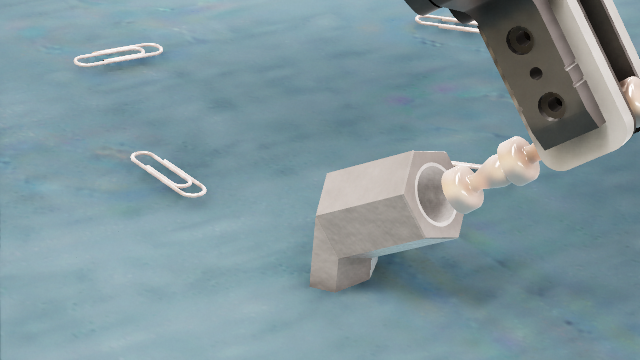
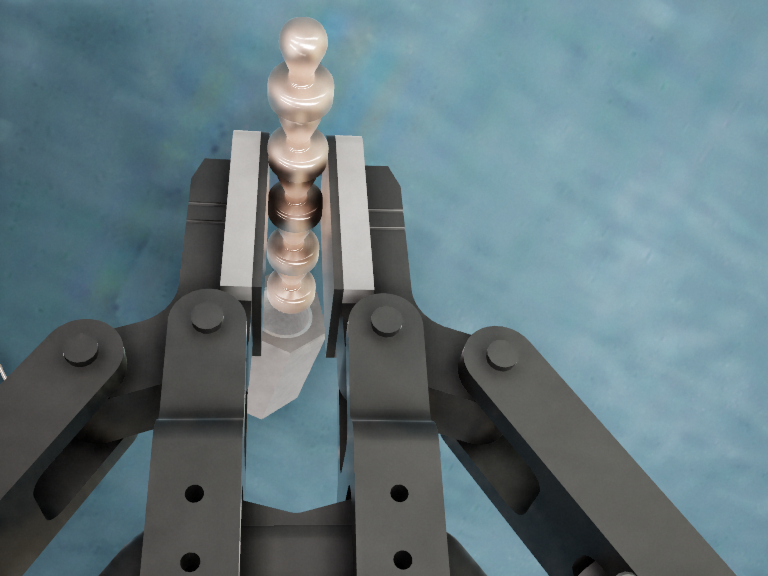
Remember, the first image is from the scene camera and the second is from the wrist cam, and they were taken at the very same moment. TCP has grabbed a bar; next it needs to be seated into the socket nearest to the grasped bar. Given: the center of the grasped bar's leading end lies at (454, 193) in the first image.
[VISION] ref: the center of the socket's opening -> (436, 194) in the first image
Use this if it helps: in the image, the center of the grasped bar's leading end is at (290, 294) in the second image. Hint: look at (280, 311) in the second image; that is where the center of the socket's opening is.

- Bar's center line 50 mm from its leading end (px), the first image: (633, 102)
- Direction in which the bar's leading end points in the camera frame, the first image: [-0.77, 0.41, 0.49]
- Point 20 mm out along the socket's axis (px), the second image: (303, 255)
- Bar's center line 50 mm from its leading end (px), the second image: (297, 153)
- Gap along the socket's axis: 5.9 mm
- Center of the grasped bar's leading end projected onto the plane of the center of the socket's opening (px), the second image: (284, 309)
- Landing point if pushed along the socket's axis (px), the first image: (435, 198)
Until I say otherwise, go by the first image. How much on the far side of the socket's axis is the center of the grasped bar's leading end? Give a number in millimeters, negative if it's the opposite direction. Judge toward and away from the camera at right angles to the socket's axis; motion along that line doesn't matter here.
-0.8
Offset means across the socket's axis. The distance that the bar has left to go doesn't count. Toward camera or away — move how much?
0.8 mm away from the camera.
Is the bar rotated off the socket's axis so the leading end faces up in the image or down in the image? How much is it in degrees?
Down, 12°
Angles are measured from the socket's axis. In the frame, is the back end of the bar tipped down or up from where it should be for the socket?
up
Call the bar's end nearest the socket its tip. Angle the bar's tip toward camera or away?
away
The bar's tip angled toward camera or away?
toward
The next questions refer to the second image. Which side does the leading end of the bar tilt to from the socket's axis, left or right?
Right
